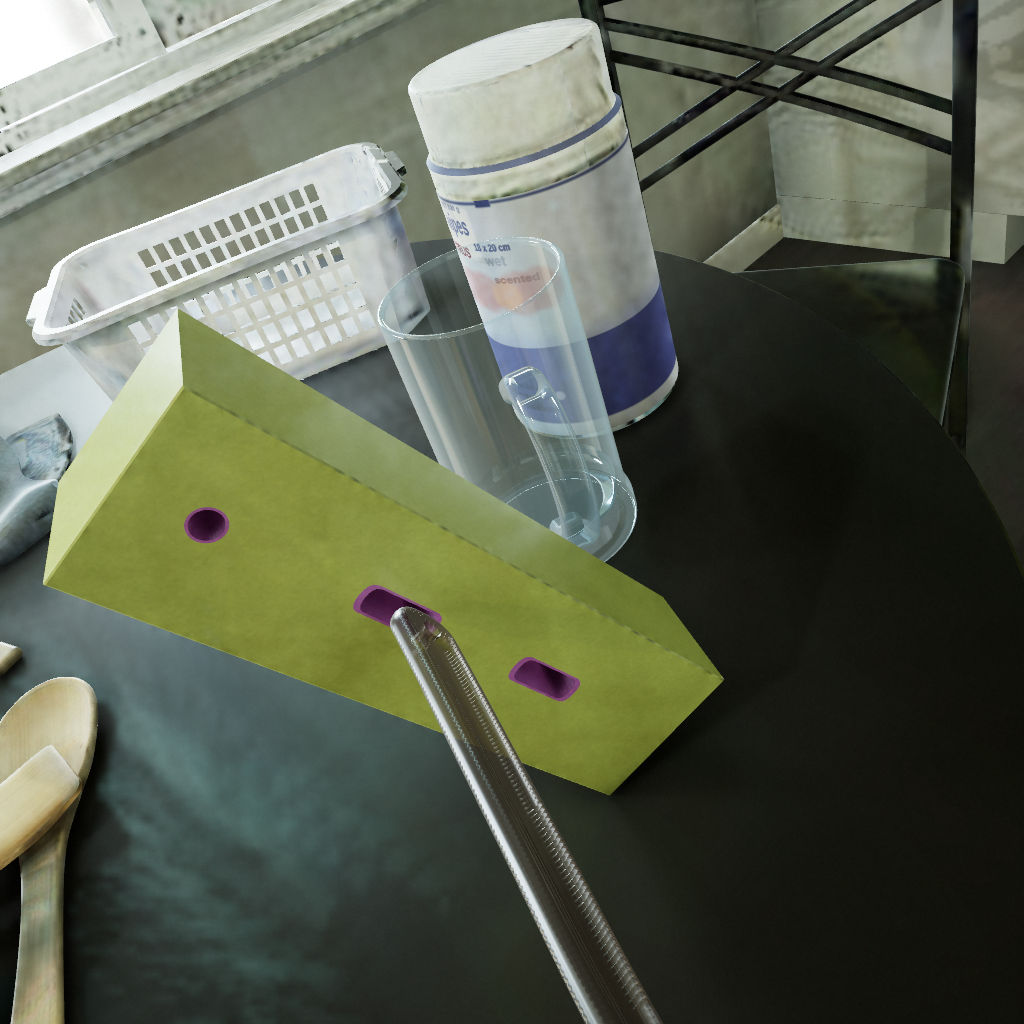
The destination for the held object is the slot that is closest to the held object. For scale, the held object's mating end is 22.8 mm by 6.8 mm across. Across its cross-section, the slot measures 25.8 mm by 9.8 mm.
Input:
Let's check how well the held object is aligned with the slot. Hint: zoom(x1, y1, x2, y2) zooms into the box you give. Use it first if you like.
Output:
zoom(250, 490, 560, 800)
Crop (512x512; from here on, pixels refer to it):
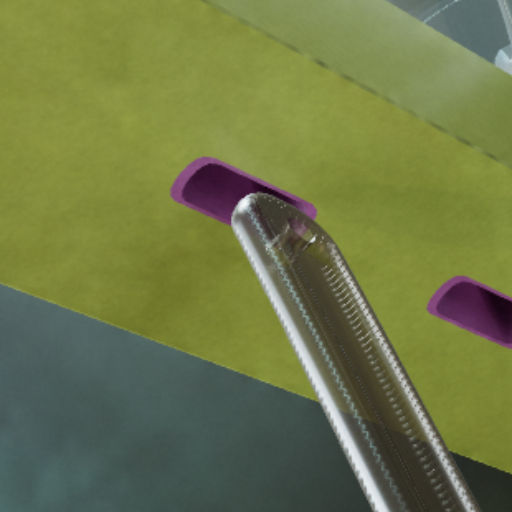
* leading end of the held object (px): x=271, y=209
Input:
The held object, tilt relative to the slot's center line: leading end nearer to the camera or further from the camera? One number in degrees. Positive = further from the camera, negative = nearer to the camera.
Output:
1.0
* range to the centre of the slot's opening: 28.2 cm
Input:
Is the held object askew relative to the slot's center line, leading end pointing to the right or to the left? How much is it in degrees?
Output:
left, 4.3°
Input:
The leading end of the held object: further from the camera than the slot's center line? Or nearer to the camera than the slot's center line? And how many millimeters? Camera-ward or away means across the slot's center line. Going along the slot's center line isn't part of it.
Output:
nearer, 0.2 mm
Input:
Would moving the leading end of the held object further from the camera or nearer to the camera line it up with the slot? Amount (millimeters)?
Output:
further, 0.2 mm
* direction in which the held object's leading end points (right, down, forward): [-0.38, -0.49, 0.78]
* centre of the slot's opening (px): x=245, y=202
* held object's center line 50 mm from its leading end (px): x=365, y=392
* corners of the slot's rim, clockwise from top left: x=206, y=158, x=313, y=208, x=282, y=244, x=174, y=196
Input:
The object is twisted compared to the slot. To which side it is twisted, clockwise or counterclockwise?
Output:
Clockwise
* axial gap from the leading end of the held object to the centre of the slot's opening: 4.5 mm
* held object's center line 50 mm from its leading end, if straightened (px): x=345, y=405
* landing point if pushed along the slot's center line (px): x=265, y=194
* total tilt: 4.4°
